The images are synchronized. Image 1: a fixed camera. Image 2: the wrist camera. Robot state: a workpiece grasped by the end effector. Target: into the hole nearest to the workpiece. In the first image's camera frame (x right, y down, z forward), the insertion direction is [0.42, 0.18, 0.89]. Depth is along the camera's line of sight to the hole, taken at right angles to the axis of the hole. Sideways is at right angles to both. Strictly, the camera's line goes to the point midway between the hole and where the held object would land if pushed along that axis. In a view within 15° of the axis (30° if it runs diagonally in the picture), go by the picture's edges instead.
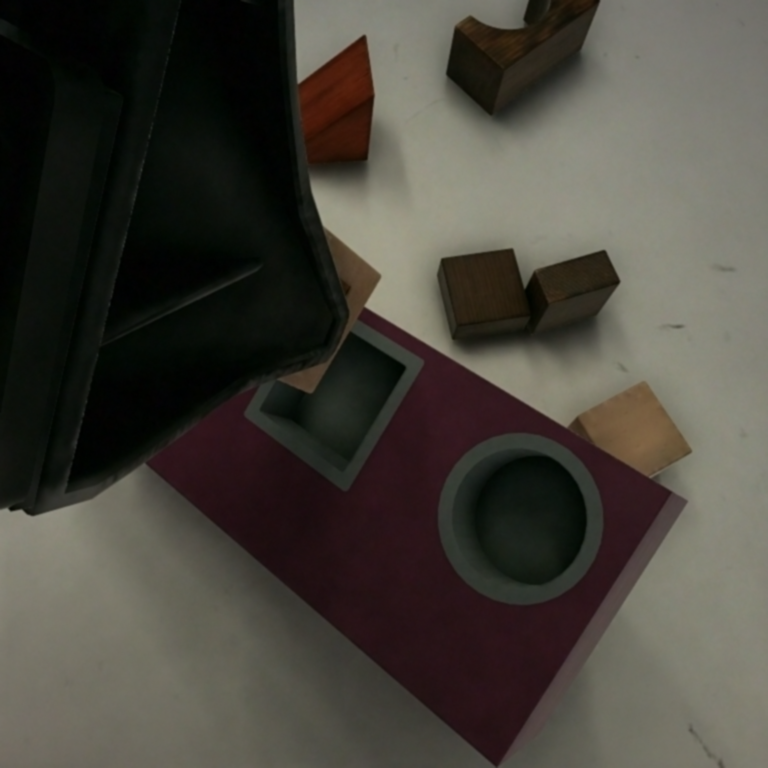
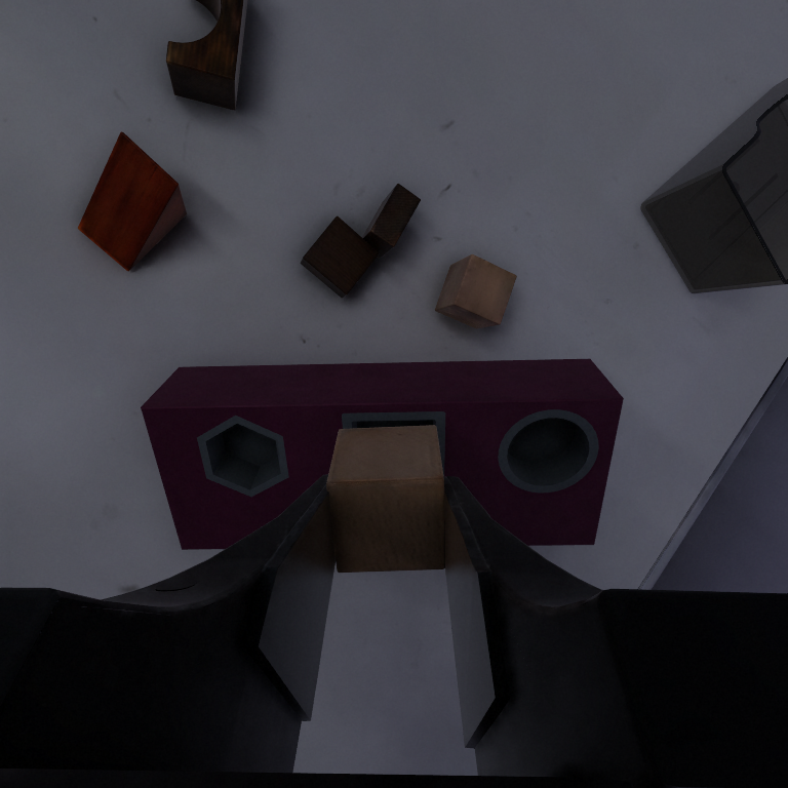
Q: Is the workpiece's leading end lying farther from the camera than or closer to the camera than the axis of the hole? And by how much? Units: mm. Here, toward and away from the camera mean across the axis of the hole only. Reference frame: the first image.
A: 1.5 mm closer
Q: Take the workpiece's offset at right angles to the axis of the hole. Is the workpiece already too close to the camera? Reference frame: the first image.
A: Yes
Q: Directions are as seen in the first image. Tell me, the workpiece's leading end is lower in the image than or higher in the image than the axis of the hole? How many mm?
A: 15.3 mm higher
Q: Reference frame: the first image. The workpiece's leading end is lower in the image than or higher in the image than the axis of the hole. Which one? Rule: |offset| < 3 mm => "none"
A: Higher
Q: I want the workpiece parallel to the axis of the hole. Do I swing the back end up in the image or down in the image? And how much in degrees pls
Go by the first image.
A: 3 degrees down
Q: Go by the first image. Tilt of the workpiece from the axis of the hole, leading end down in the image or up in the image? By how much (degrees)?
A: 3 degrees down
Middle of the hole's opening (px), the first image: [329, 389]
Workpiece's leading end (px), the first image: [298, 306]
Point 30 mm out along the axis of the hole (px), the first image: [265, 366]
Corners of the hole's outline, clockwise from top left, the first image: [317, 310], [407, 366], [343, 473], [258, 410]
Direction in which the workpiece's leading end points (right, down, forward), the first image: [0.40, 0.22, 0.89]
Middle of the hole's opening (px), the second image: [394, 455]
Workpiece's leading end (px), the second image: [389, 467]
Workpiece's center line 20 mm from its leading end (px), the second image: [388, 505]
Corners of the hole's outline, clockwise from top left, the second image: [351, 421], [435, 419], [435, 487], [356, 488]
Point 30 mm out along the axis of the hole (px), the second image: [393, 506]
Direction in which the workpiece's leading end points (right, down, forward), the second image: [0.01, -0.41, 0.91]
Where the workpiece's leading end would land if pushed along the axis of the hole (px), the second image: [391, 421]
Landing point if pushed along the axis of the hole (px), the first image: [358, 336]
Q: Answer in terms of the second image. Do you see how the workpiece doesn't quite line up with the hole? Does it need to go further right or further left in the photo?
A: It needs to go further right.
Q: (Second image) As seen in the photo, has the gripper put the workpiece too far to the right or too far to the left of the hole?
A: It has put it too far to the left.
